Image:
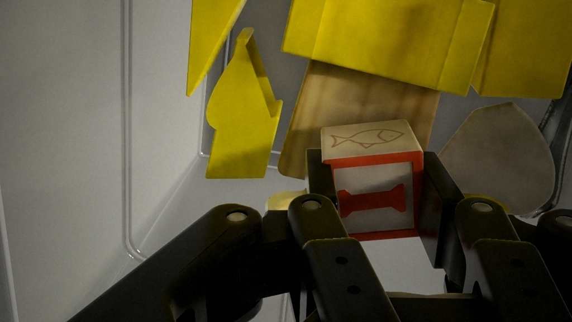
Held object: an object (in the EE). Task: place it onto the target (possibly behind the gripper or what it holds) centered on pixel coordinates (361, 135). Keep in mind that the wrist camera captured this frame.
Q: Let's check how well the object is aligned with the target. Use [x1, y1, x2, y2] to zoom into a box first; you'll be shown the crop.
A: [270, 10, 570, 310]
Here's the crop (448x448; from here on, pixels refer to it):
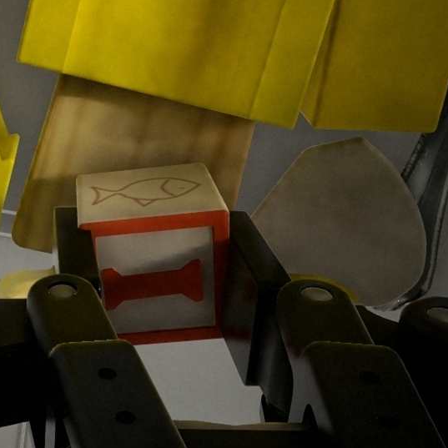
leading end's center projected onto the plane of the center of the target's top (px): [139, 201]
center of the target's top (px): [136, 187]
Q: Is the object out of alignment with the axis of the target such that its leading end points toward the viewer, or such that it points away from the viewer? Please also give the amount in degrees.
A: 4.2 degrees away
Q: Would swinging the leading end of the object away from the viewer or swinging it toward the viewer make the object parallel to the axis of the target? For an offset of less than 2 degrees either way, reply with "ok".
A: toward
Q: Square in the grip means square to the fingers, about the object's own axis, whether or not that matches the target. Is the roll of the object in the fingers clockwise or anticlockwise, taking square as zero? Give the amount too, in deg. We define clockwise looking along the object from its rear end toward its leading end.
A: 8.1 degrees anticlockwise
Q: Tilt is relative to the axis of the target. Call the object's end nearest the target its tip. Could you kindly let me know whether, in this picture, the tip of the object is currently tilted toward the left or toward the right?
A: The tip is tilted toward the left.
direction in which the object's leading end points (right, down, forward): [0.06, -0.38, 0.92]
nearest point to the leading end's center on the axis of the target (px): [140, 211]
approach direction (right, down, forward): [0.07, -0.45, 0.89]
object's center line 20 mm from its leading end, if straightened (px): [149, 266]
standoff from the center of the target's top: 14 mm
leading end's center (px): [143, 225]
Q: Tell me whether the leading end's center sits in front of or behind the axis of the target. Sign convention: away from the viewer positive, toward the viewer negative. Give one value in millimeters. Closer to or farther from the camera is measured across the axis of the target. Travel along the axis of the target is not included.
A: +4
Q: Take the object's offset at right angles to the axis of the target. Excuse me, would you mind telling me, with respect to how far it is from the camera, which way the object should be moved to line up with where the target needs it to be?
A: Nearer the camera
